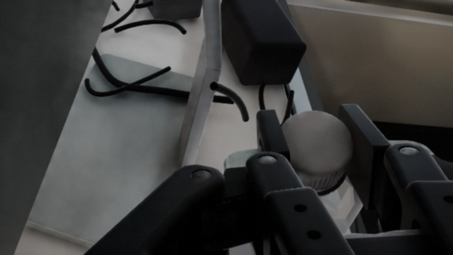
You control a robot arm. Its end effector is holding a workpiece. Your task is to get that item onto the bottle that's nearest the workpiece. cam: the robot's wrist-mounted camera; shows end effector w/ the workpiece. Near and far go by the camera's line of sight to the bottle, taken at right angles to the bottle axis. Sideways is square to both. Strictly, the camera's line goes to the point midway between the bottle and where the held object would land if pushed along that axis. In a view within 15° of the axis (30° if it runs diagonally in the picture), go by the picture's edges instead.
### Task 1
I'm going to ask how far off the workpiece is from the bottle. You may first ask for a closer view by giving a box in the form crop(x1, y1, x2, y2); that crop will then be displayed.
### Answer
crop(230, 100, 380, 250)
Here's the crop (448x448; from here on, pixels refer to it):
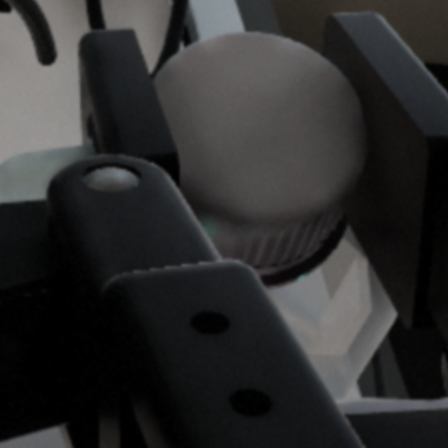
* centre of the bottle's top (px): (290, 266)
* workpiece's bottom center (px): (236, 189)
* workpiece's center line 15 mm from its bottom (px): (254, 126)
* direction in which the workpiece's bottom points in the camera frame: [0.01, 0.54, 0.84]
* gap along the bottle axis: 0.7 cm
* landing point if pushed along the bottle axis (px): (219, 224)
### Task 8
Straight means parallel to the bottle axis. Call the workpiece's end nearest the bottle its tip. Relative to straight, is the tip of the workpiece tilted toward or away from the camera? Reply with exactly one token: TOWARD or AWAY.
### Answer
AWAY
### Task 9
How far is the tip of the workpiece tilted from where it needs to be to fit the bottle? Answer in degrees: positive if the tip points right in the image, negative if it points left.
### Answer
+4°
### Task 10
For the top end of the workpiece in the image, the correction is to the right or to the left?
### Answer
right
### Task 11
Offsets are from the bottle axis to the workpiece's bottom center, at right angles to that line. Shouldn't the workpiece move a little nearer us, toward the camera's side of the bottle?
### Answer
Yes
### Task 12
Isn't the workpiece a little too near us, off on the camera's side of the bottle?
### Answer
No
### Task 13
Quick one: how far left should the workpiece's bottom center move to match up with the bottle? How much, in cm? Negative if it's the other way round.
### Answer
-1.0
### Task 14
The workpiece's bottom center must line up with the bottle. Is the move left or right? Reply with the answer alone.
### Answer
right
